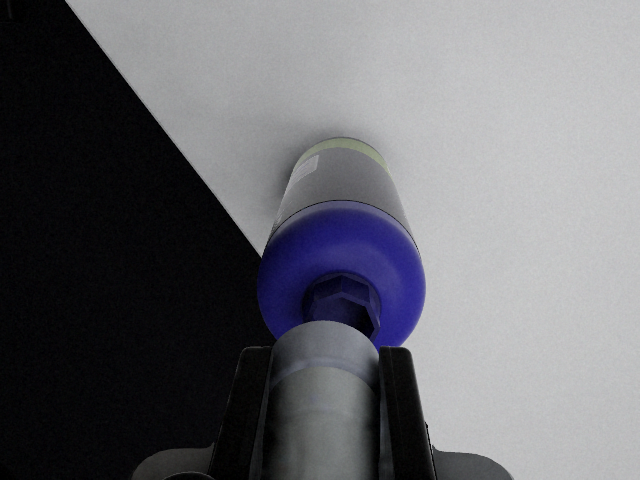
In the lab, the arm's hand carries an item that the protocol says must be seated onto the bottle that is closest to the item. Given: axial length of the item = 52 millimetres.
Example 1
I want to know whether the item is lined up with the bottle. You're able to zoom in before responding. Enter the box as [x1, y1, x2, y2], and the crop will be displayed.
[150, 180, 450, 480]
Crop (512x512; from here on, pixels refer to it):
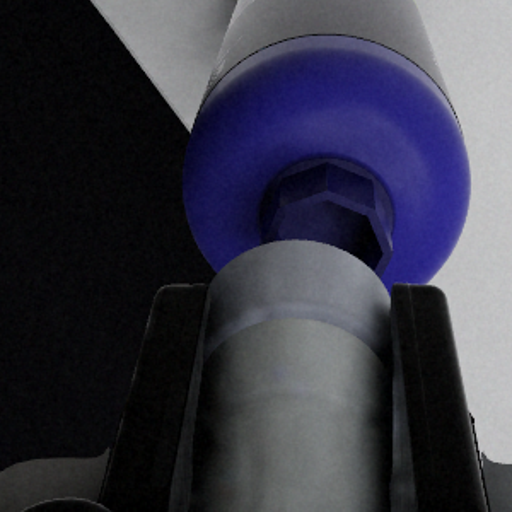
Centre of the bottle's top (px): [325, 251]
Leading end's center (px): [297, 321]
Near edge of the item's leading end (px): [298, 237]
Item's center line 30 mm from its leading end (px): [290, 496]
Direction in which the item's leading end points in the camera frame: [0.03, -0.40, 0.92]
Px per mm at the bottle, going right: 6.7
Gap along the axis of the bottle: 20.6 mm
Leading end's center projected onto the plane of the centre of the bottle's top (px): [301, 247]

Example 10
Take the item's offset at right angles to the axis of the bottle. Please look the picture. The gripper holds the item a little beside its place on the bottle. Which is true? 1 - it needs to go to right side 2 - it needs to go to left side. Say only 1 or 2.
1

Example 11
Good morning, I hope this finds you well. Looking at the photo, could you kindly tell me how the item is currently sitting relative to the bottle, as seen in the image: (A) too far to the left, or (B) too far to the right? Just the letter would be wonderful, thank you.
A

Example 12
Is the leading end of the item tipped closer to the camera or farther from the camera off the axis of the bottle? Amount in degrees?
Closer, 5°

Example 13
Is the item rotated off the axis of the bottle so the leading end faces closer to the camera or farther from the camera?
Closer

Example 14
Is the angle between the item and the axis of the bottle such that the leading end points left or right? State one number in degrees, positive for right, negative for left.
0
